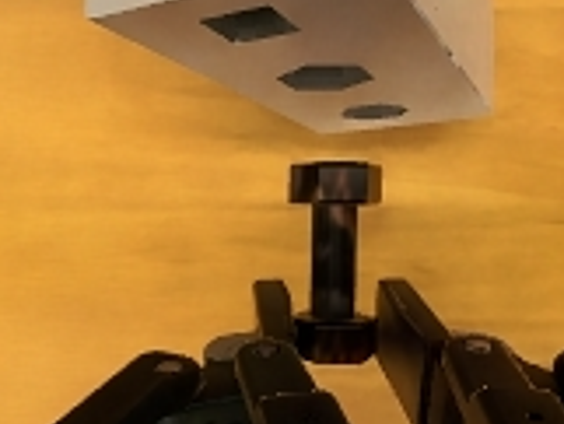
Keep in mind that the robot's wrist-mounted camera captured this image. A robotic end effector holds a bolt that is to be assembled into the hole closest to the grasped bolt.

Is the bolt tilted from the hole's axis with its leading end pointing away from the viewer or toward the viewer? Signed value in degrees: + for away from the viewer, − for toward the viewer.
-6
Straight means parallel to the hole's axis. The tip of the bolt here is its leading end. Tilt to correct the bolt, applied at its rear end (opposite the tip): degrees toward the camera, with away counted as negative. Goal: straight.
6°
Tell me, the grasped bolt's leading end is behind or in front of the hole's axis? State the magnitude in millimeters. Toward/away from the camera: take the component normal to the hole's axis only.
Hard to tell from this view: probably between 0 mm and 12 mm behind. I'd look again from closer, or from another side.
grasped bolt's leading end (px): (336, 161)
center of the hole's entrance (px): (325, 78)
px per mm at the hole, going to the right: 4.3
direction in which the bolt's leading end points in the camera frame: [0.01, -1.00, -0.08]
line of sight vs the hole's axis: 74°
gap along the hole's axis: 19 mm
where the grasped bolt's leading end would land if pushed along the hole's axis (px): (336, 86)
